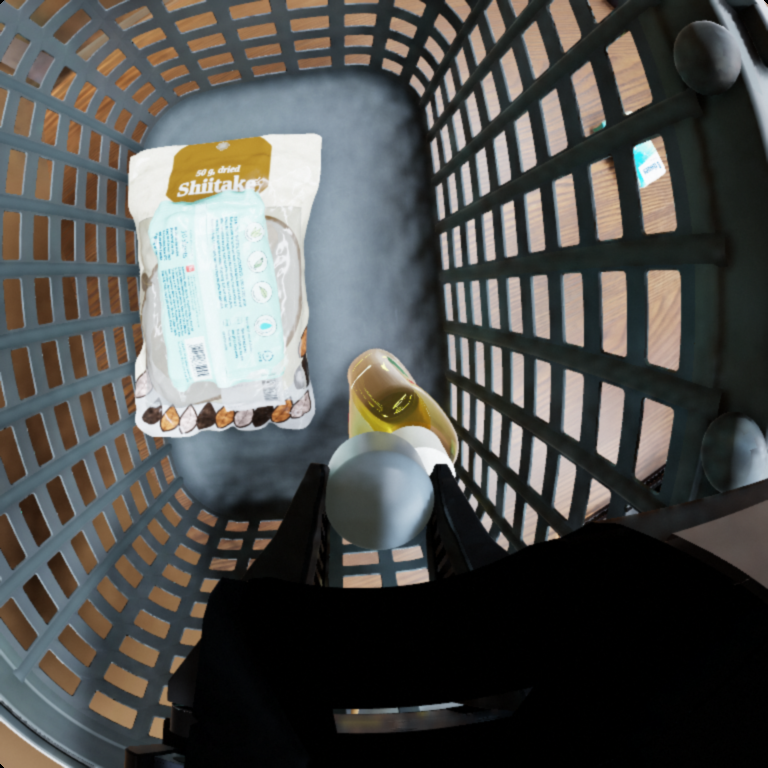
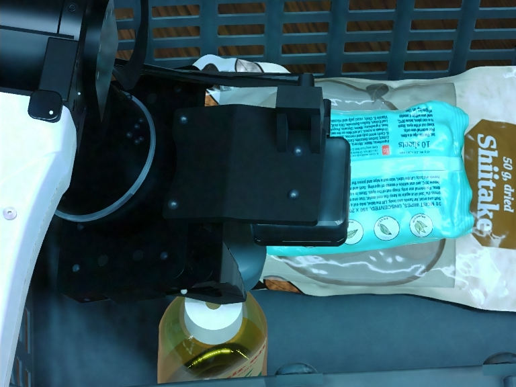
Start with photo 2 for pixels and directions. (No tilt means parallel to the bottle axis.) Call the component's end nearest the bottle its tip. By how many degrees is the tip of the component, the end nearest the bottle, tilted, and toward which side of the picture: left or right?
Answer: 5.0° to the left
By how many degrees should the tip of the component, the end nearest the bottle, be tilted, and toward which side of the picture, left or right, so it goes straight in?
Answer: 5.0° to the right
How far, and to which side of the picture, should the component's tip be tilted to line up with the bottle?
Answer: 5.0° to the right
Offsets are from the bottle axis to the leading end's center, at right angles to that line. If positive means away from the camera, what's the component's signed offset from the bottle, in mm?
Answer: +17.1 mm
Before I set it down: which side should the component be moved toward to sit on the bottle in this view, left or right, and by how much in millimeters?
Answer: Left, 6.6 millimeters
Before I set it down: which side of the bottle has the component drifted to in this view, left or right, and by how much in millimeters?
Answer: Right, 6.6 millimeters
